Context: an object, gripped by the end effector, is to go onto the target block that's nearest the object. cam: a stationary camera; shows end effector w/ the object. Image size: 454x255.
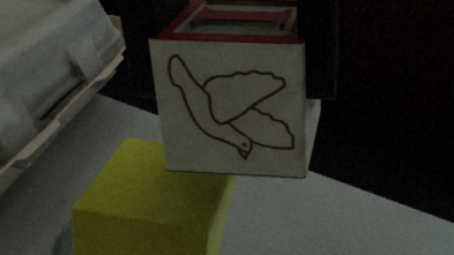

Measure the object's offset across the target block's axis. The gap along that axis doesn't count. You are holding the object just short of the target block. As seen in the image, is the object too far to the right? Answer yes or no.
Yes
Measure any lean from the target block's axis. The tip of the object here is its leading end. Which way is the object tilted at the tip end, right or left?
Right
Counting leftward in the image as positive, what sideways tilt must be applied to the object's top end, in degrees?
-8°
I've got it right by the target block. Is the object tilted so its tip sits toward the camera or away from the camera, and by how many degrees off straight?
Tip toward the camera, 2°
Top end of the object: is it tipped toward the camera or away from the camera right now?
away
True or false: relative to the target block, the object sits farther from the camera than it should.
True
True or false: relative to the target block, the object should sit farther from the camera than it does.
False
